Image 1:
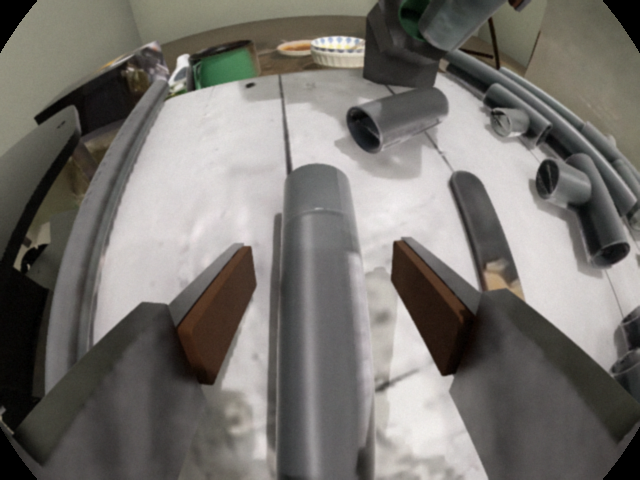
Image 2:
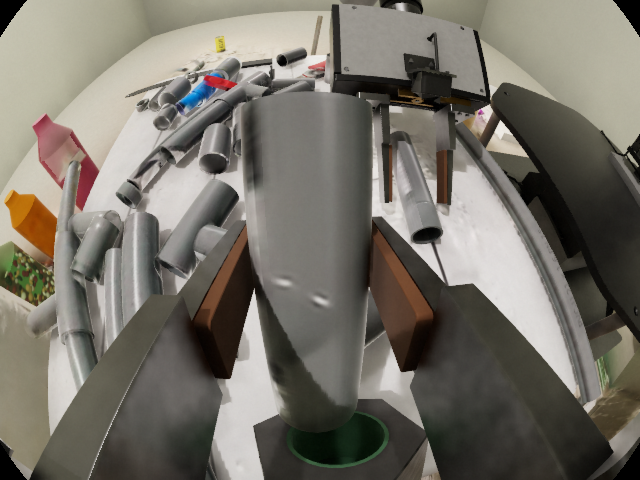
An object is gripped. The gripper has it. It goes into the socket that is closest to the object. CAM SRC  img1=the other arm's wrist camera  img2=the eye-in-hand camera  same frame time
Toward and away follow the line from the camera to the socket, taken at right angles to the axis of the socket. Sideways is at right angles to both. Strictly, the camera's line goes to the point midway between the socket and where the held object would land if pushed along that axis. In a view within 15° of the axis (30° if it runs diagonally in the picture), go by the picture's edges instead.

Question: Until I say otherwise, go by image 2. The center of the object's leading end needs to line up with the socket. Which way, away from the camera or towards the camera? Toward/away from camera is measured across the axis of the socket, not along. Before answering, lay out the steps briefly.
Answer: Image 2: leading end at [316, 399], socket at [337, 434]
Image 1: leading end at [440, 32], socket at [423, 18]
Let g be the gap along the axis, d the offset away from image 2's camera, and s the offset to the right in image 2
s ≈ -7.7 mm
In image 2 it looks 15.2 mm out along the axis: 0.79 g + 0.61 d + 0.03 s = 15.2
In image 1 it looks 4.2 mm out along the axis: 0.51 g - 0.54 d - 0.67 s = 4.2
Solving: g = 10.5 mm, d = 11.7 mm
Answer: towards
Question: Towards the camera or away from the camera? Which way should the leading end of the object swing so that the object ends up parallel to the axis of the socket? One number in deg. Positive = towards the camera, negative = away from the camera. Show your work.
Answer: If it were straight, the object would be seen about 60° from end-on
It's seen about 37° from end-on
Its rear end leans 60 - 37 = 23° towards the camera, so its leading end points away from the camera
Answer: +23
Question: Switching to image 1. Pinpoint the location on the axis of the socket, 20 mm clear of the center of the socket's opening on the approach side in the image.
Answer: [436, 11]
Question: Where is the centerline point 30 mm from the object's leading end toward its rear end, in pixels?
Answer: [459, 7]
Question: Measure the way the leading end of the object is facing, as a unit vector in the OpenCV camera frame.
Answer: [-0.02, -0.15, 0.99]
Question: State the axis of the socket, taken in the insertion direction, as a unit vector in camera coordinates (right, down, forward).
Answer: [-0.05, -0.52, 0.85]
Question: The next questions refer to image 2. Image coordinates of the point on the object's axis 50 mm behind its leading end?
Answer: [311, 297]
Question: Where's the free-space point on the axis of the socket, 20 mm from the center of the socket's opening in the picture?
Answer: [336, 392]
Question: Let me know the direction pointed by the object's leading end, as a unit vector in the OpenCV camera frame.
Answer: [0.02, 0.95, 0.31]
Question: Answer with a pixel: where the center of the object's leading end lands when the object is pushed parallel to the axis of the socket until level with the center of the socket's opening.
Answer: [317, 420]
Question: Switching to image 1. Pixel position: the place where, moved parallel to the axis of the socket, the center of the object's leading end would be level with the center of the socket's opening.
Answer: [433, 34]
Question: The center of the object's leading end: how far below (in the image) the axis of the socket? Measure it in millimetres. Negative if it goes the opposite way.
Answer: +13.9
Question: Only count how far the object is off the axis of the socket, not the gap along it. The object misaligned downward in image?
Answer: Yes
